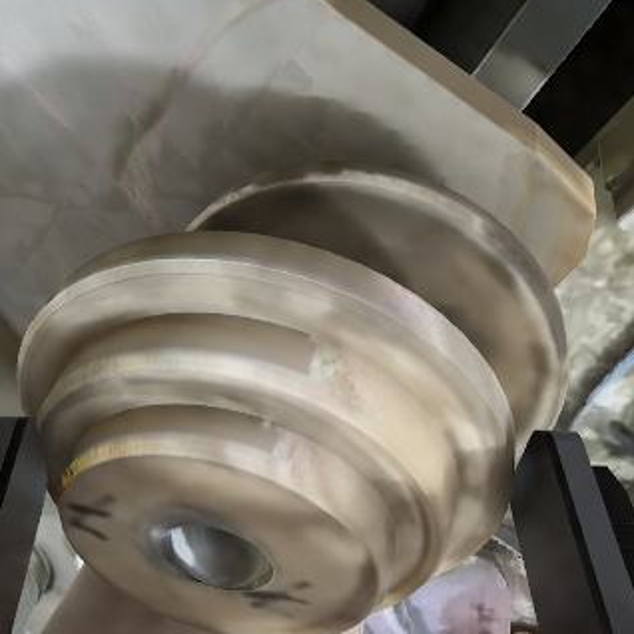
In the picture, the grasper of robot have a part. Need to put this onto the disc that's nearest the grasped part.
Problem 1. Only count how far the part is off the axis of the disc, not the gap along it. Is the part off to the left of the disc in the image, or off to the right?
It's off to the left.

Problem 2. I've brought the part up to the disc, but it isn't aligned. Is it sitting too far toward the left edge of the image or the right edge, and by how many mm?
The left edge, 11 mm

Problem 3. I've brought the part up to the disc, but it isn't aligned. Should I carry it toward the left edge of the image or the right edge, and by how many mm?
The right edge, 11 mm

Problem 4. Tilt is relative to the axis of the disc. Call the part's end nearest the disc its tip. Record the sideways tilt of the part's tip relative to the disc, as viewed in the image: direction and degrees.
Left, 3°

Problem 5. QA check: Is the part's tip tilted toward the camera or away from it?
The tip is tilted 6° toward the camera.

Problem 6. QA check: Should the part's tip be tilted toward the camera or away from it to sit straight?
The tip should be tilted 6° away from the camera.
